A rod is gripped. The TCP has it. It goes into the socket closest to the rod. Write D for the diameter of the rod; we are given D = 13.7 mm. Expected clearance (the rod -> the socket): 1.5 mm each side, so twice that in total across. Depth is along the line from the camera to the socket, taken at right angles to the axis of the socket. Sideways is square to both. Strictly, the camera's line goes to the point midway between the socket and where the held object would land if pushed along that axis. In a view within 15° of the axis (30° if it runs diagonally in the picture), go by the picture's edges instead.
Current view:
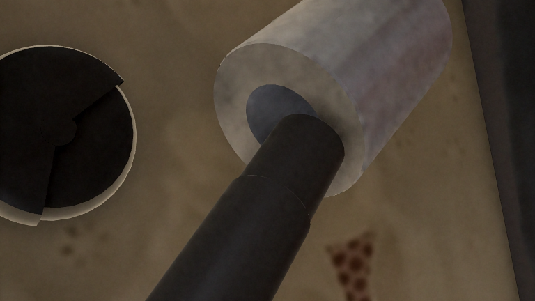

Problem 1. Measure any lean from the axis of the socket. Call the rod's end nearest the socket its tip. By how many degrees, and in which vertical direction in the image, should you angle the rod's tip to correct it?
8° down
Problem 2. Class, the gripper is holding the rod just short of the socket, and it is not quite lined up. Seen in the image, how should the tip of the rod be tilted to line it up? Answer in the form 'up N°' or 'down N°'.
down 8°
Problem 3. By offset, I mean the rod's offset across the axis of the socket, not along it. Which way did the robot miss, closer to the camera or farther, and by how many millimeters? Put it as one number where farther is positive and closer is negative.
-5.2 mm
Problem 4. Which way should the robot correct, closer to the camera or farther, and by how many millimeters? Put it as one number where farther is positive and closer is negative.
+5.2 mm
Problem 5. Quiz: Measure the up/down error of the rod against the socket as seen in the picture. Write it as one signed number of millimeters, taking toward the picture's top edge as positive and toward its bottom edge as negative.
-5.3 mm
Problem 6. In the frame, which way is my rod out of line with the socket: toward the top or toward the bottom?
bottom
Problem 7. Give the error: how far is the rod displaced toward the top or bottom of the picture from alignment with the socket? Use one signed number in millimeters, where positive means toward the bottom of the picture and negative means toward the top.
+5.3 mm
